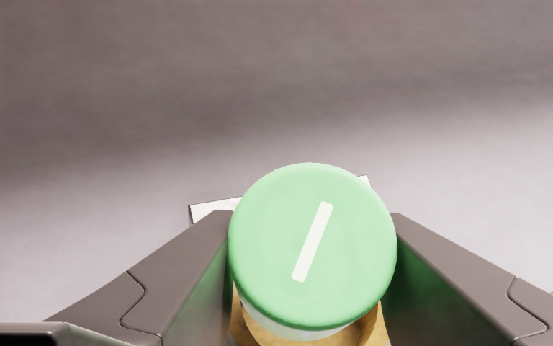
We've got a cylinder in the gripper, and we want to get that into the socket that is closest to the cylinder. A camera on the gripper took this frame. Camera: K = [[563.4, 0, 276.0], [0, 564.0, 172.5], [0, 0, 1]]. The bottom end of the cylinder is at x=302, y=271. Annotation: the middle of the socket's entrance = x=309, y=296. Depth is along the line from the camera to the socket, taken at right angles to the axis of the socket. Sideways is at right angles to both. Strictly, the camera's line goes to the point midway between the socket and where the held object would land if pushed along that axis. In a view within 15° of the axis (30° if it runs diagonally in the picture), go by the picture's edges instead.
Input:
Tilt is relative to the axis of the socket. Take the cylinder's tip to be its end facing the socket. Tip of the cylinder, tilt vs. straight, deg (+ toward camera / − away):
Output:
-12°
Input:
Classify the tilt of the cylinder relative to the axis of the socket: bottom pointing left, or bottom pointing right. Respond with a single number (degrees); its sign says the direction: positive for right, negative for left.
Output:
0
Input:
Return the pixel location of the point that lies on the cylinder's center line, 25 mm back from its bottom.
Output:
x=311, y=245
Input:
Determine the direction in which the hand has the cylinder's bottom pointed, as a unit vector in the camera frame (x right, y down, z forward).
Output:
[-0.02, 0.34, 0.94]
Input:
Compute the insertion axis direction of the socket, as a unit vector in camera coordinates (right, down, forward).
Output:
[-0.12, 0.51, 0.85]
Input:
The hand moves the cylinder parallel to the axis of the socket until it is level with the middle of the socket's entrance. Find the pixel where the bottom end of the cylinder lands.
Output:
x=291, y=294
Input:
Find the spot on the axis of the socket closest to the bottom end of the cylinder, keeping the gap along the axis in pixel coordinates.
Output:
x=322, y=273
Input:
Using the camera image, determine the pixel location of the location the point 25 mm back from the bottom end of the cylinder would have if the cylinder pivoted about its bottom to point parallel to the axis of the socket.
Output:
x=324, y=219
